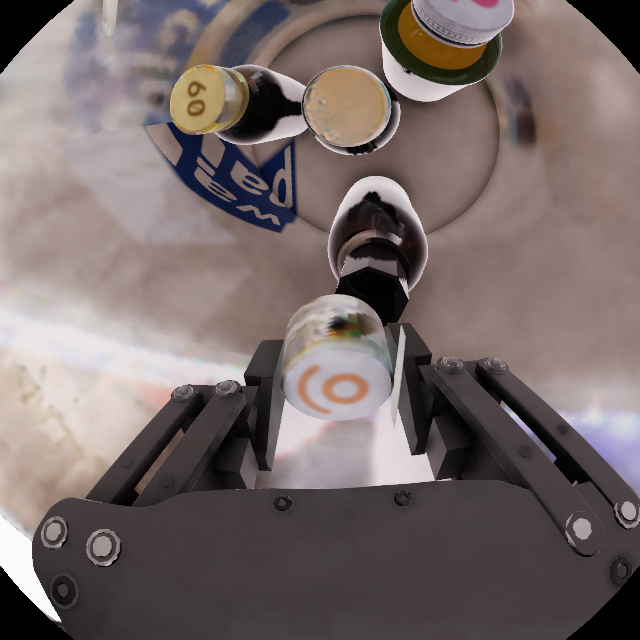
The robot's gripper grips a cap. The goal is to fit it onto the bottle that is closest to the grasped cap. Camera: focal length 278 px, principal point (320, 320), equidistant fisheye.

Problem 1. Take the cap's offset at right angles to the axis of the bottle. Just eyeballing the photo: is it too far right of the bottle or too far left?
It's too far left.
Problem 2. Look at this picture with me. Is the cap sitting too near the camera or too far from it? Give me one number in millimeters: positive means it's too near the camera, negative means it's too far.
-5.7 mm
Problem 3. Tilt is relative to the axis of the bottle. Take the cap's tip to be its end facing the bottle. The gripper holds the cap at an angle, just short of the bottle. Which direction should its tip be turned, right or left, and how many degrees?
Right, 10 degrees
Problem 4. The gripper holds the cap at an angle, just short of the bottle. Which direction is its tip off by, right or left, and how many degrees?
Left, 10 degrees
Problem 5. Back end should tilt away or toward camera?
away
